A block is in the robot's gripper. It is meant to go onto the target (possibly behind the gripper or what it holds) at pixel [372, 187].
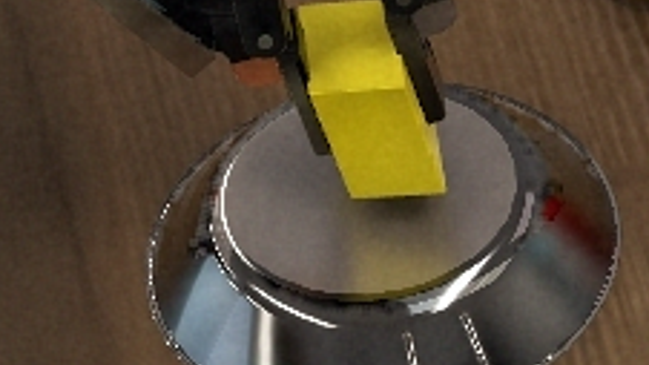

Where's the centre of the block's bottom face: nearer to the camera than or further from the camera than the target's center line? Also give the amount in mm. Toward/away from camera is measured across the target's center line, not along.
Further, 2.5 mm
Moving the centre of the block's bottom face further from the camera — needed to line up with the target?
No
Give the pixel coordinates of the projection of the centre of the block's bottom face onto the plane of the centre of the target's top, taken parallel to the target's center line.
(396, 177)
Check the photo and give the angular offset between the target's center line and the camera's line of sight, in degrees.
46 degrees
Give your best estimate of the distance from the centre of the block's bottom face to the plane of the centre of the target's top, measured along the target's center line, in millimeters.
10.3 mm
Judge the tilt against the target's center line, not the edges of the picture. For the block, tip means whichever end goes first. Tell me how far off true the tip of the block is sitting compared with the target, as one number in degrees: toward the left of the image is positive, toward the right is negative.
-10°
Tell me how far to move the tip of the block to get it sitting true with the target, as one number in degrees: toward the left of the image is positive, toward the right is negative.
10°
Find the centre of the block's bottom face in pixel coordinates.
(392, 151)
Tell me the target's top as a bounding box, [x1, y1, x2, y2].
[213, 76, 533, 306]
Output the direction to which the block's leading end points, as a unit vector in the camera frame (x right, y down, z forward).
[0.31, 0.66, 0.68]
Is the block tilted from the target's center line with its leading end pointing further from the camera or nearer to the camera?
Nearer
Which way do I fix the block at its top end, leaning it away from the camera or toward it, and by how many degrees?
Toward the camera, 4°
